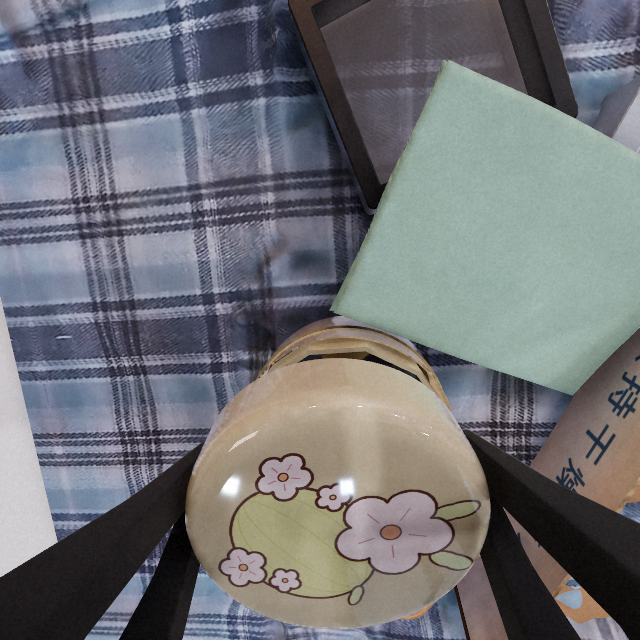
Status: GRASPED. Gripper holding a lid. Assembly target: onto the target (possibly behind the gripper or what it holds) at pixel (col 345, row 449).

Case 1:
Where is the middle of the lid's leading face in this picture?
[334, 476]
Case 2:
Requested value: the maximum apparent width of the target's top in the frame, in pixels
214 px
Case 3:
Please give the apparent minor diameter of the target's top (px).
193 px
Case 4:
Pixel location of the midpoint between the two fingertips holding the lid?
[333, 451]
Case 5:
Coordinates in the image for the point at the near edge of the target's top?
[350, 346]
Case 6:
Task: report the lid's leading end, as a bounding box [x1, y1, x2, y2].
[203, 358, 466, 568]
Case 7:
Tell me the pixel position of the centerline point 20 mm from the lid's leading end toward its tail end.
[338, 541]
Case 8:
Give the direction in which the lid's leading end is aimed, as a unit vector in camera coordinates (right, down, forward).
[0.00, -0.34, 0.94]
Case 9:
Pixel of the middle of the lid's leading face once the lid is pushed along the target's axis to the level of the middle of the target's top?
[336, 451]
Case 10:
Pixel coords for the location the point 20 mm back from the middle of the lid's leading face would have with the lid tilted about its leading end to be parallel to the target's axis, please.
[330, 530]
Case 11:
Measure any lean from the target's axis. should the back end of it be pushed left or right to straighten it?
left
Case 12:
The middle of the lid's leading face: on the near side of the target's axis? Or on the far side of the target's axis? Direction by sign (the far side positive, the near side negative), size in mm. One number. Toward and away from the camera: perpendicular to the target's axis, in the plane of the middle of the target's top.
1.1
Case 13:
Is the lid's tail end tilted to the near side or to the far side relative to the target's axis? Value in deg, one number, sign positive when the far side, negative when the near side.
9
